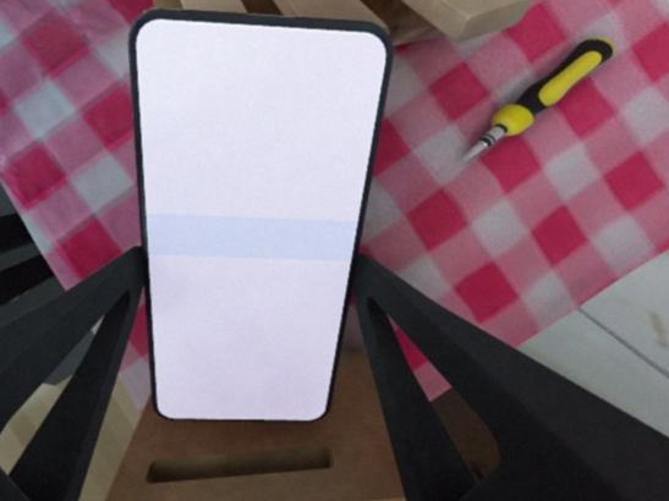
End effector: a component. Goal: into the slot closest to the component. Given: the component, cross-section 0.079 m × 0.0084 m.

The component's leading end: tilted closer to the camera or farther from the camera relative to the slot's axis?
farther

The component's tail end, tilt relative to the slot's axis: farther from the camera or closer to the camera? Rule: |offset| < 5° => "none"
closer

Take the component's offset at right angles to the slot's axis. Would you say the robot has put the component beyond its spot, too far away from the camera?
Yes

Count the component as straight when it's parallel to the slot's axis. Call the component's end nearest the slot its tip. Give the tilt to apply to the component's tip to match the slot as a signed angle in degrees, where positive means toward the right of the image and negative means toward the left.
+5°

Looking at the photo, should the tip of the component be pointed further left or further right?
It should be pointed further right.

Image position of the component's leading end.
[241, 413]

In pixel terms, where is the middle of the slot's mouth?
[240, 463]

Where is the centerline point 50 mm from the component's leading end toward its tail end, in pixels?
[246, 326]

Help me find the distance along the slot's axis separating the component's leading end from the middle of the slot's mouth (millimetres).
15.5 mm

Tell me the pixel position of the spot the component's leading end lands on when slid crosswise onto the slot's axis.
[238, 428]

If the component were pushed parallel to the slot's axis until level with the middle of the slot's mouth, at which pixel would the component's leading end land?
[243, 447]

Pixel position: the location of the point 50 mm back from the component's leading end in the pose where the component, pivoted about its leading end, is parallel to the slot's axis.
[234, 305]

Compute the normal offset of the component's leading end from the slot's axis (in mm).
7.3 mm
